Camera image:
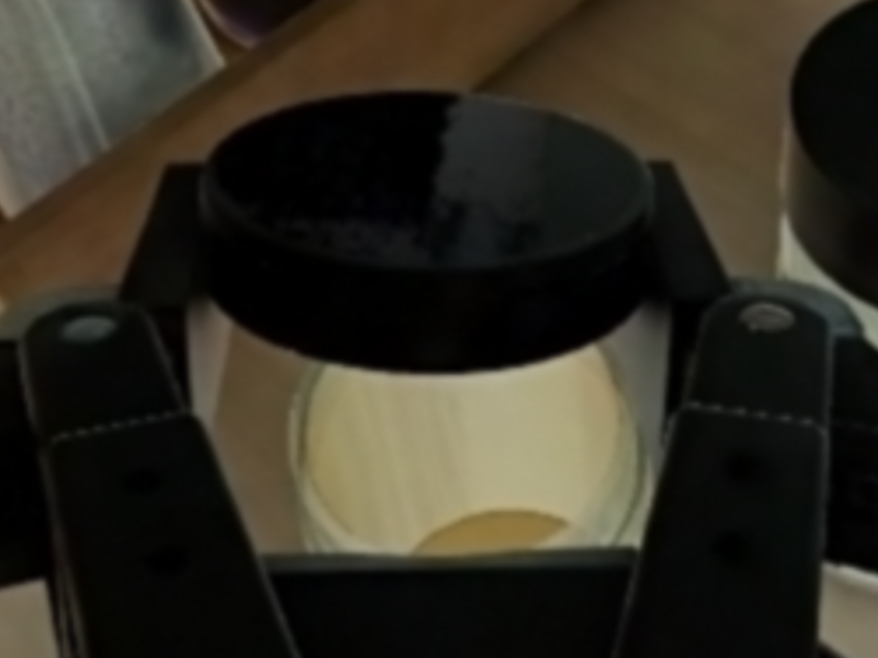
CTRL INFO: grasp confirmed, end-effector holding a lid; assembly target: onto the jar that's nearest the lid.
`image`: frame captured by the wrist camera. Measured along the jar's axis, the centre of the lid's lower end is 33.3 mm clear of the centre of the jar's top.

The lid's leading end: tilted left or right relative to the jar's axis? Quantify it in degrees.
left, 13°
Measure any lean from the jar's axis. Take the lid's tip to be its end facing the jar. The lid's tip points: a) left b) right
a
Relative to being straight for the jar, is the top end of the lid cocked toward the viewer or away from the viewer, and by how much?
Away from the viewer, 26°
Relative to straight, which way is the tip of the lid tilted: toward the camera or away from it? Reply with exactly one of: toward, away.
toward
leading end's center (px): [425, 259]
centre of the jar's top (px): [459, 412]
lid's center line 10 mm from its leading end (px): [428, 177]
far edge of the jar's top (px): [429, 272]
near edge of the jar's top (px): [494, 577]
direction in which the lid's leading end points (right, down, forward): [-0.04, 0.94, 0.33]
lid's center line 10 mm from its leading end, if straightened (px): [414, 204]
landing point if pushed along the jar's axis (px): [458, 411]
